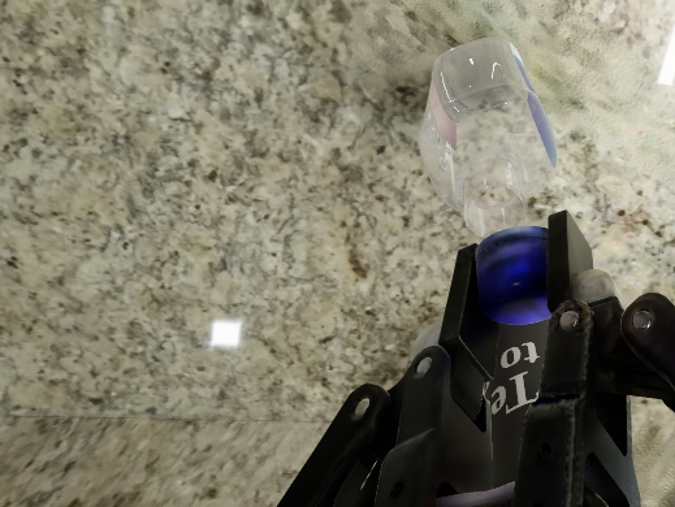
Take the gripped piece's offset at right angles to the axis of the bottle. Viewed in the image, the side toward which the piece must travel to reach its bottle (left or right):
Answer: Left
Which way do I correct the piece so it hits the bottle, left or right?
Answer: left
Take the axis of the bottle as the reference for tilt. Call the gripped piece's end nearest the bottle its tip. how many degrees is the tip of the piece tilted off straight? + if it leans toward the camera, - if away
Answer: +25°
